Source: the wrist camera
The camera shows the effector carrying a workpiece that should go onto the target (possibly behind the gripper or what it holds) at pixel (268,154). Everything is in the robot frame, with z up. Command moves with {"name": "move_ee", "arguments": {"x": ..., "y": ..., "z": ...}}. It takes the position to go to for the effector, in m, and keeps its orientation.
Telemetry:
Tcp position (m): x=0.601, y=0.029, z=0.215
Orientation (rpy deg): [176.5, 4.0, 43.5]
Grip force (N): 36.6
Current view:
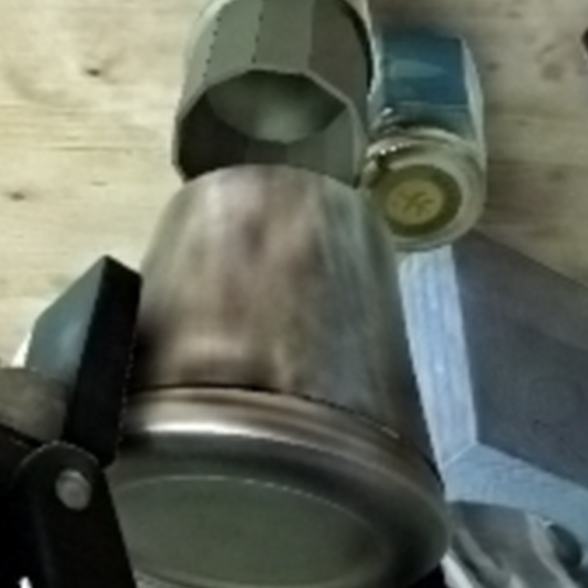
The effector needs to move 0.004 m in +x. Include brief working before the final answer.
Now at x=0.601, y=0.029, z=0.215
Move by x=0.004, y=0.000, z=0.000
x: 0.601 + 0.004 = 0.605
y: 0.029 + 0.000 = 0.029
z: 0.215 + 0.000 = 0.215
Answer: {"name": "move_ee", "arguments": {"x": 0.605, "y": 0.029, "z": 0.215}}
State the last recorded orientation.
[176.5, 4.0, 43.5]
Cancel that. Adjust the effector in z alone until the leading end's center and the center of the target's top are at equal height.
{"name": "move_ee", "arguments": {"x": 0.601, "y": 0.029, "z": 0.191}}
